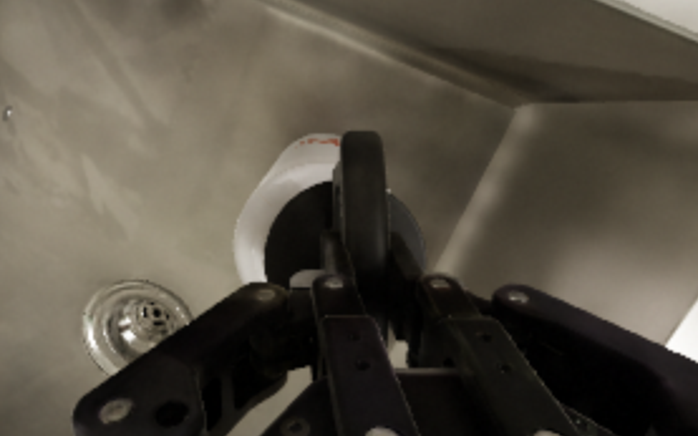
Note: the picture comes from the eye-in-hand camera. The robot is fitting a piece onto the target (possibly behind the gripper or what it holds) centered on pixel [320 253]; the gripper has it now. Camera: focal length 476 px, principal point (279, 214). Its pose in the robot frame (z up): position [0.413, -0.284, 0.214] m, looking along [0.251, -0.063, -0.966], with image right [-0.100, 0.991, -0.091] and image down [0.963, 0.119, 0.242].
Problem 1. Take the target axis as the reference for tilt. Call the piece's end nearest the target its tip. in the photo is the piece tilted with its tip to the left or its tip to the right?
left
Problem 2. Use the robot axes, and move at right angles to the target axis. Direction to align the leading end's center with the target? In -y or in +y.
-y
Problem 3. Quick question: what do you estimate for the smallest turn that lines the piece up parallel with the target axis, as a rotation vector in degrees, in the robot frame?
[4, 18, 0]
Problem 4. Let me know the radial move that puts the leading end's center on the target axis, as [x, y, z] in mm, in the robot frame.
[6.1, -7.5, 0.0]
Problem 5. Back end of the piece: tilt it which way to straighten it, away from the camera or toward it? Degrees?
Away from the camera, 17°
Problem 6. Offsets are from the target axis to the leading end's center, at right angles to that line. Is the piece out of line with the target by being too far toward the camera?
Yes
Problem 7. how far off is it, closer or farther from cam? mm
closer, 4.8 mm
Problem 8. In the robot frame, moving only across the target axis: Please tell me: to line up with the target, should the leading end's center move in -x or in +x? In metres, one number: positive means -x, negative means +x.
-0.0061
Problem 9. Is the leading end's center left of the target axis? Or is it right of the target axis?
right
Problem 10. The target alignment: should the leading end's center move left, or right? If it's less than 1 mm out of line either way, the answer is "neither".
left
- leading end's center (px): (338, 257)
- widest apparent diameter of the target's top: 170 px
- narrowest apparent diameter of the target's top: 160 px
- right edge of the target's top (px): (408, 251)
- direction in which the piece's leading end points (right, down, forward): [-0.02, 0.05, 1.00]
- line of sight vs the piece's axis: 8 degrees
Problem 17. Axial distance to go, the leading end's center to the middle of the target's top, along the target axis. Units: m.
Hard to tell at this size: probably 0.0150 to 0.0400 m. A closer look would settle it.
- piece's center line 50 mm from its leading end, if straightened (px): (342, 303)
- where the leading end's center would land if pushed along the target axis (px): (337, 244)
